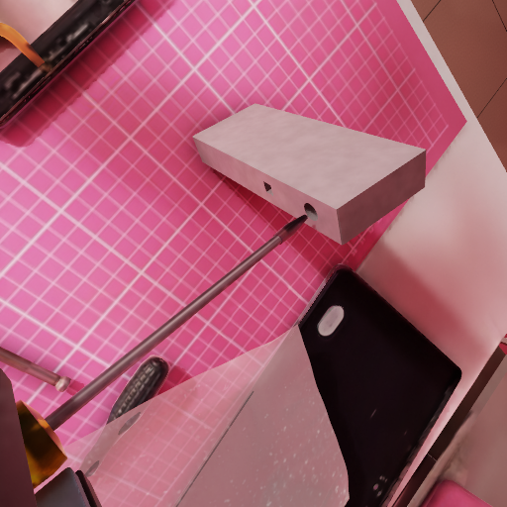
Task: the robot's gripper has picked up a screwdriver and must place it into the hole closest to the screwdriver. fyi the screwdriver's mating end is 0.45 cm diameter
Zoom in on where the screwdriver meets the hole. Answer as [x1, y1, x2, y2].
[240, 180, 340, 280]
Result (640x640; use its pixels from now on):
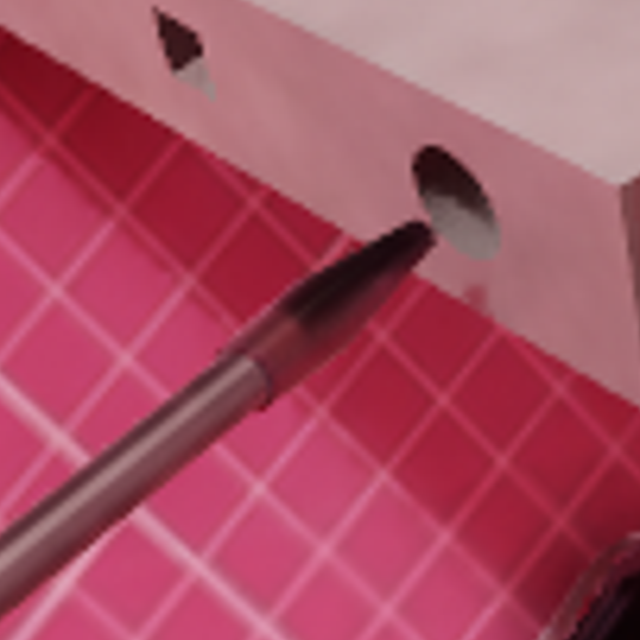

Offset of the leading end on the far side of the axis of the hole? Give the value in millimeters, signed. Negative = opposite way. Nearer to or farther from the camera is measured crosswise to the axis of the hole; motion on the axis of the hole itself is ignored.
0

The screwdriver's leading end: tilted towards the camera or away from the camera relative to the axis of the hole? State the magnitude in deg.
away, 20°

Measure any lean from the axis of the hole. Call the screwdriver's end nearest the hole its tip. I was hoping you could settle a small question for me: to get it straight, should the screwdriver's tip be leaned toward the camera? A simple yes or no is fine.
Yes

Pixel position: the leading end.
[420, 234]

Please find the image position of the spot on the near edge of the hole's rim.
[482, 187]

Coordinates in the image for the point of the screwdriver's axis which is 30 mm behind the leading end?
[78, 515]

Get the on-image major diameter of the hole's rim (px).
133 px

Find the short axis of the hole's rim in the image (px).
60 px

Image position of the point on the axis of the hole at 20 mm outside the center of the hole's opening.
[172, 390]

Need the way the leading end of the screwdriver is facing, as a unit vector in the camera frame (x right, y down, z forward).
[0.63, -0.51, 0.58]

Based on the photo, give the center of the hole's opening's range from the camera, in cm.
13.5 cm

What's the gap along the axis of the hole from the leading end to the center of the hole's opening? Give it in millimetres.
3 mm

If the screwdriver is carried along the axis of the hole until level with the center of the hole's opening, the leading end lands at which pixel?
[458, 209]

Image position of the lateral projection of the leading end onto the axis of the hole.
[418, 229]

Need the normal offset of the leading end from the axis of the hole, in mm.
0 mm
